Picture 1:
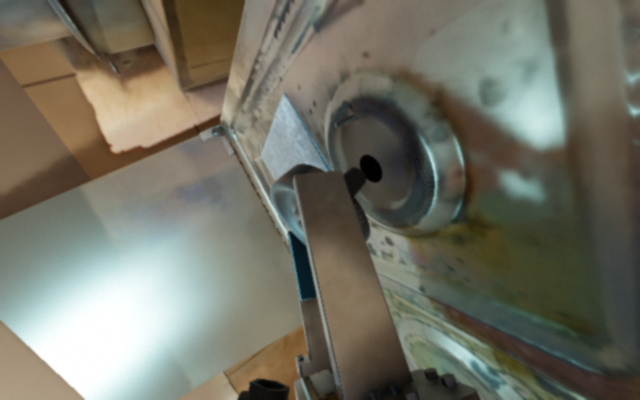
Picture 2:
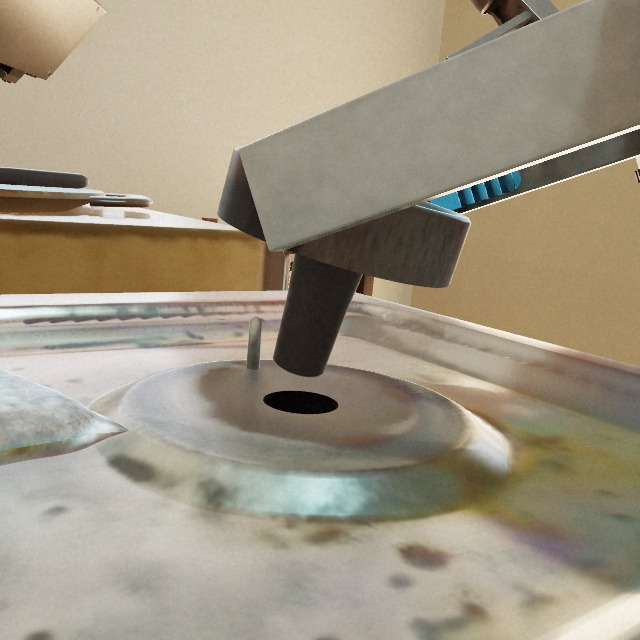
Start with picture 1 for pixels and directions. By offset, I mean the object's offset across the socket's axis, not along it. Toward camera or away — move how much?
2.2 mm toward the camera.

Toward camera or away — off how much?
2.2 mm away from the camera.

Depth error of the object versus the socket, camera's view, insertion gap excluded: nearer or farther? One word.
farther

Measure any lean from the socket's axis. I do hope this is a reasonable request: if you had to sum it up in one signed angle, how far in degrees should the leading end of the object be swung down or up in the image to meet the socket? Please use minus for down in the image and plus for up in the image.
-11°

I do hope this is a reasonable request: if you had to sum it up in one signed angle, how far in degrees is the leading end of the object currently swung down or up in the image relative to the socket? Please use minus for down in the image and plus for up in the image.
+11°

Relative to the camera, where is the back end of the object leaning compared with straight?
Toward the camera
